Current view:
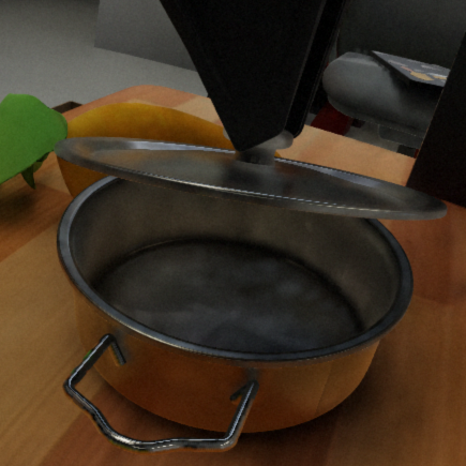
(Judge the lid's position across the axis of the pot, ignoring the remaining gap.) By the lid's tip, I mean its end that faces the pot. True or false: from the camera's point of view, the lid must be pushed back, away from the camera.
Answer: True

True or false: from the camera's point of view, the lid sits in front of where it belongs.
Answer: True

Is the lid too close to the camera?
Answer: Yes.

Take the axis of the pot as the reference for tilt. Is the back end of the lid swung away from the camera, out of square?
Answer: Yes
